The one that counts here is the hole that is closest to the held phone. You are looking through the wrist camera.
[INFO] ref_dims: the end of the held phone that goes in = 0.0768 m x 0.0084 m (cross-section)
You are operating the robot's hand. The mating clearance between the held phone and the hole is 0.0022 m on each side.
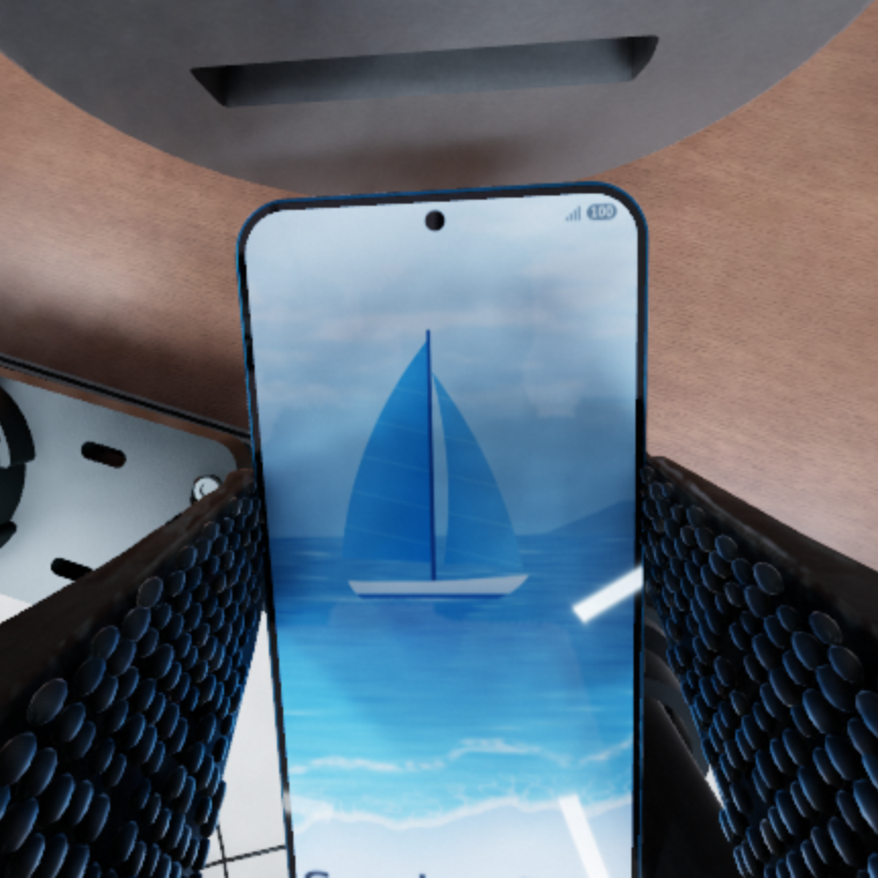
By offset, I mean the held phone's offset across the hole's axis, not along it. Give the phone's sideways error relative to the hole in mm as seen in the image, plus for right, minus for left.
+3 mm
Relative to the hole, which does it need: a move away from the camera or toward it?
toward
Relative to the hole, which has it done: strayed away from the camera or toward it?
away
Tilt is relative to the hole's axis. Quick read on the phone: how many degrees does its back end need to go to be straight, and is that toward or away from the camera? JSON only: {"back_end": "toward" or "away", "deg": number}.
{"back_end": "toward", "deg": 7}
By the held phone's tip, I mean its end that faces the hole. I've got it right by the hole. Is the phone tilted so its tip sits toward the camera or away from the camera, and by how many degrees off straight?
Tip toward the camera, 7°
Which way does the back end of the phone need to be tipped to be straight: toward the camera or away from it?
The back end needs to be tipped toward the camera.
